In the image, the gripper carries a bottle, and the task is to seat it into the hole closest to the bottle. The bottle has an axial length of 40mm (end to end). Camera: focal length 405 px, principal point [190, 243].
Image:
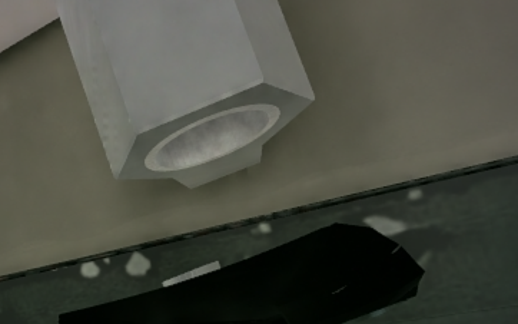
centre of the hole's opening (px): [211, 141]
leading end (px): [190, 271]
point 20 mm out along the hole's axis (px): [246, 235]
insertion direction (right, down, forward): [-0.33, -0.94, 0.08]
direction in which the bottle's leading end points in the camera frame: [-0.36, -0.93, 0.08]
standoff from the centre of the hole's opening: 23 mm
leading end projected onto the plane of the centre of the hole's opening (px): [152, 164]
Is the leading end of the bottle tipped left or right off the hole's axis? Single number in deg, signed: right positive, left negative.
-2
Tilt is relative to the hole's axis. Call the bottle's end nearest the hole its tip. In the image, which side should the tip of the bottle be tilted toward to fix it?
Right
